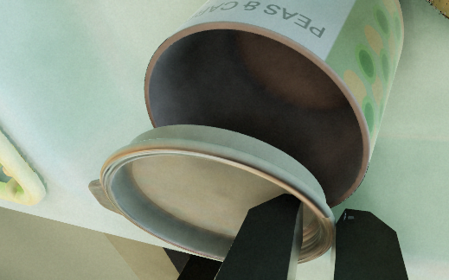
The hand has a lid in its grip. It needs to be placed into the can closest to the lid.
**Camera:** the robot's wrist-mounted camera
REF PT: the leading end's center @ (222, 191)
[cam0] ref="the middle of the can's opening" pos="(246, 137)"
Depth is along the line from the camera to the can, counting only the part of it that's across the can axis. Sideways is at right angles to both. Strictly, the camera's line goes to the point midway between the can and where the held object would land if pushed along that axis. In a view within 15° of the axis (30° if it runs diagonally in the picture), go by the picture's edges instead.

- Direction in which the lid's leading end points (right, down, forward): [0.23, -0.82, 0.52]
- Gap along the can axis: 8 mm
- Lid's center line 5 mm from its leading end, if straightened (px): (215, 204)
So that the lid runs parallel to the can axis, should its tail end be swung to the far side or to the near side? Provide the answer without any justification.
Near side
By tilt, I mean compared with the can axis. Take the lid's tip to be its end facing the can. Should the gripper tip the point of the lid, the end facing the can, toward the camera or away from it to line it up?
Away from it
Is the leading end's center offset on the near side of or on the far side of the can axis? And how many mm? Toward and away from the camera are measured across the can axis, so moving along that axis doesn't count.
17 mm to the far side
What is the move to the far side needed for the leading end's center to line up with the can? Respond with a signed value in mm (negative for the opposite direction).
-17
